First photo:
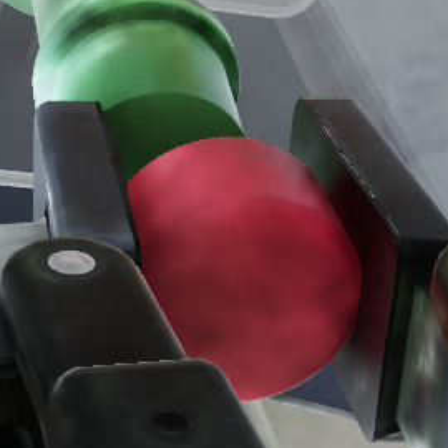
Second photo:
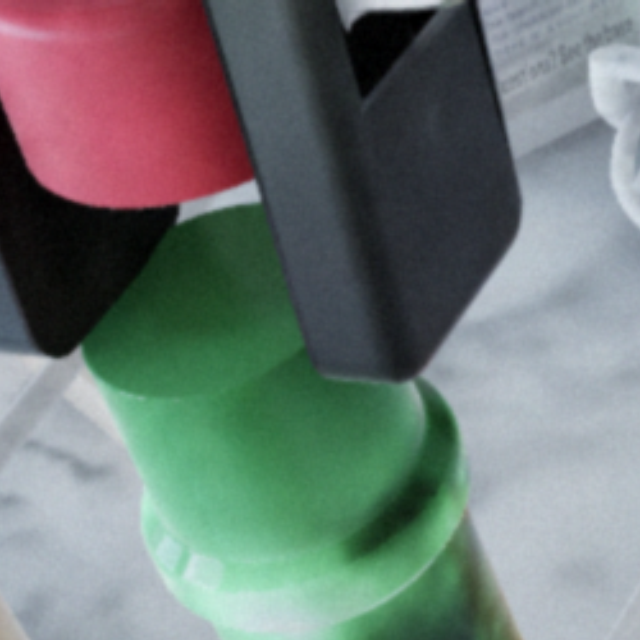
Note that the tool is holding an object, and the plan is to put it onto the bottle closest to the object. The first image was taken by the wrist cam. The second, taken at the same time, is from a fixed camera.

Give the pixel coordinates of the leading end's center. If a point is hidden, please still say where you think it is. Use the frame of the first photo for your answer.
[215, 236]
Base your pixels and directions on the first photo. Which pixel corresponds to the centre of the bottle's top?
[158, 171]
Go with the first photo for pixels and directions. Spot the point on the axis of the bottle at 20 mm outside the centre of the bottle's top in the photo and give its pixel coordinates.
[185, 276]
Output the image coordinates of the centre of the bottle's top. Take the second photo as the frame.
[216, 296]
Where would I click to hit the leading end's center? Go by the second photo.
[194, 104]
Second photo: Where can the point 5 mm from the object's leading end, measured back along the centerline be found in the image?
[173, 42]
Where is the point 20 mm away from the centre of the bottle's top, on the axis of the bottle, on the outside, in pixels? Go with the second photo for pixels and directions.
[115, 76]
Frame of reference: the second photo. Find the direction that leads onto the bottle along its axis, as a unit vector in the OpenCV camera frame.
[0.28, 0.67, 0.68]
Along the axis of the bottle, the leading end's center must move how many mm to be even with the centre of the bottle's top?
15.9 mm
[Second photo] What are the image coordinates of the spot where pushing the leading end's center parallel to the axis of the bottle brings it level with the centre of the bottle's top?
[270, 278]
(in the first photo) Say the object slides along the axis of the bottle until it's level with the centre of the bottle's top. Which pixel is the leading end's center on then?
[191, 155]
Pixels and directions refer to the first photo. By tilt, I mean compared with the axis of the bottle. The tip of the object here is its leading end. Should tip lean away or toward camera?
toward
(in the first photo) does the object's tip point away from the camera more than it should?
yes
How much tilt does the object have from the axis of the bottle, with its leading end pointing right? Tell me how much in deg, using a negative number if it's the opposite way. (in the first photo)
-2.8
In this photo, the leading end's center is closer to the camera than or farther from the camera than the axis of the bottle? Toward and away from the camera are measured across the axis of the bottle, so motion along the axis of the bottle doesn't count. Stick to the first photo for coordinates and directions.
Closer
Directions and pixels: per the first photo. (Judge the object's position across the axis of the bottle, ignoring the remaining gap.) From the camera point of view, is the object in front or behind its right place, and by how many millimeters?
In front, 1.0 mm
